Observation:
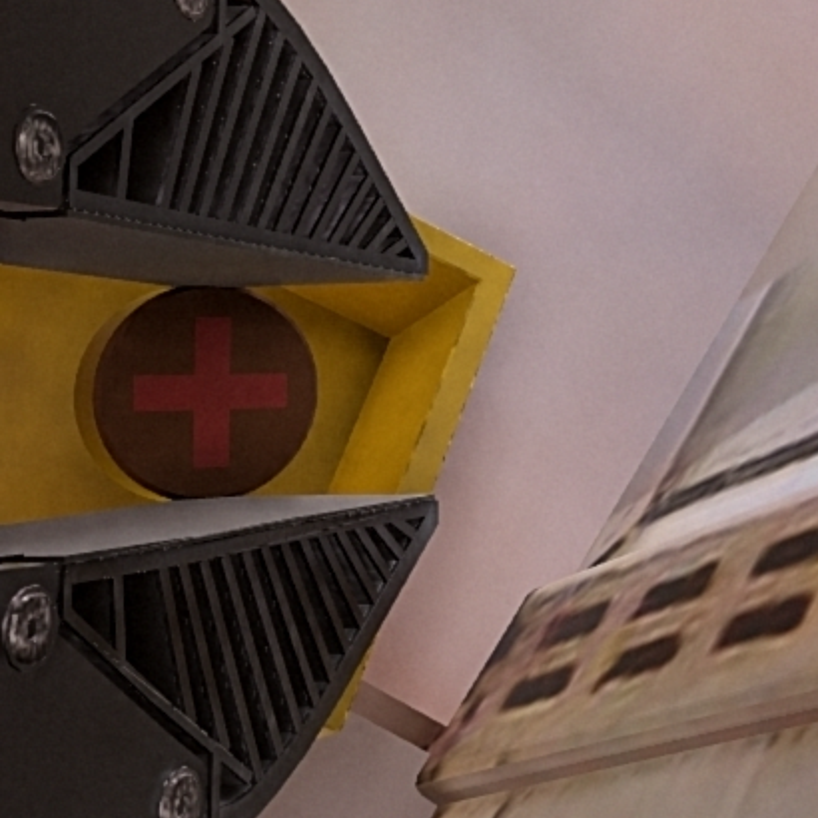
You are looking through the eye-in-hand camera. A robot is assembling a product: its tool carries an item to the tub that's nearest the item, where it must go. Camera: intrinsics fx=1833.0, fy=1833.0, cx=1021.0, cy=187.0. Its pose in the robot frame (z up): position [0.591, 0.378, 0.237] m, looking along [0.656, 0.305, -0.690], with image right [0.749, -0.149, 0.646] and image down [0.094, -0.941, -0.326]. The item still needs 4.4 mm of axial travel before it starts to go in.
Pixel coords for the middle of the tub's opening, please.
(192, 375)
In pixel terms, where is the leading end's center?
(187, 393)
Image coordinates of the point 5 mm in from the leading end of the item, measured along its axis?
(204, 392)
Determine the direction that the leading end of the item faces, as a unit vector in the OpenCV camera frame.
[-0.69, 0.11, 0.71]
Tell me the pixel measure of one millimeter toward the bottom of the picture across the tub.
8.8
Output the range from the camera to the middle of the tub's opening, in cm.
22.2 cm
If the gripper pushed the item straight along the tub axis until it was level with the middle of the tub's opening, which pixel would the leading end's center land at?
(173, 403)
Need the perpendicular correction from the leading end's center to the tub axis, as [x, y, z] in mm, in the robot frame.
[1.9, 3.2, 0.0]
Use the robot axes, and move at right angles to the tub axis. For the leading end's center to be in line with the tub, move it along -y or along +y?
+y
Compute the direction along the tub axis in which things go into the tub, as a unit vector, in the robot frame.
[0.00, 0.00, -1.00]
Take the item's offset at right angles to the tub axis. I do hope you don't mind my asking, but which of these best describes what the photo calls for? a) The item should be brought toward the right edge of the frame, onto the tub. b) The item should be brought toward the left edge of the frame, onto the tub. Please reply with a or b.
a
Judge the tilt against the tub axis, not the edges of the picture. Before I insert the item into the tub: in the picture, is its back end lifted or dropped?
Dropped
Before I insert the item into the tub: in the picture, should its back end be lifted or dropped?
Lifted
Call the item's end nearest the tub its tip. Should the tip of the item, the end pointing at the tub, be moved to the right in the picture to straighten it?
Yes
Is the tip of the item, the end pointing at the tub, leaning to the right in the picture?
No
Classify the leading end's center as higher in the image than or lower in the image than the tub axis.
Lower
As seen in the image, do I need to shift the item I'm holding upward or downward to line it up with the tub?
upward
